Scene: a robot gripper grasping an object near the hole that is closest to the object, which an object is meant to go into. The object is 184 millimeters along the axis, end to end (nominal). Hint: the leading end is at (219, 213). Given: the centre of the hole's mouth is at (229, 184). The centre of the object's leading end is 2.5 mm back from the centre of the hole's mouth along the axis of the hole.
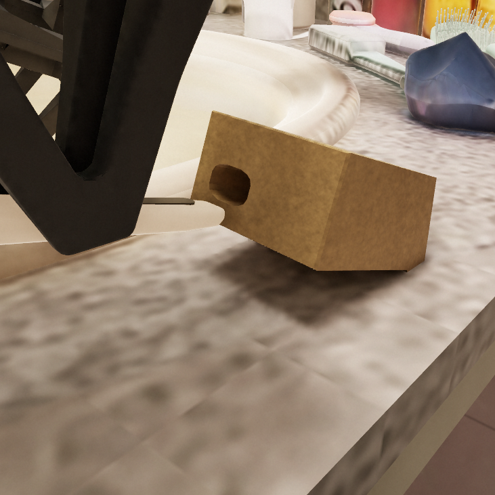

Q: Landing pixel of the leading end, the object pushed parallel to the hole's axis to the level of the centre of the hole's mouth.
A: (227, 214)
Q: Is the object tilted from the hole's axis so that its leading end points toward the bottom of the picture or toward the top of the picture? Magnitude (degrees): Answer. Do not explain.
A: Up, 6.5°
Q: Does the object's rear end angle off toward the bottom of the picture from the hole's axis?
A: Yes
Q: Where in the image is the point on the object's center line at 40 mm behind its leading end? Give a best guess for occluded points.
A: (46, 218)
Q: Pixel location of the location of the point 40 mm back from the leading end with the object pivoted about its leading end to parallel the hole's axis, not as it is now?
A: (57, 196)
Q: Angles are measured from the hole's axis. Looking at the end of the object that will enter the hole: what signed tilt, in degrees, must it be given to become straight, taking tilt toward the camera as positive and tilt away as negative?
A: -5.7°
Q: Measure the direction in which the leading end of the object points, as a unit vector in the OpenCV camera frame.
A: [0.64, -0.08, 0.76]
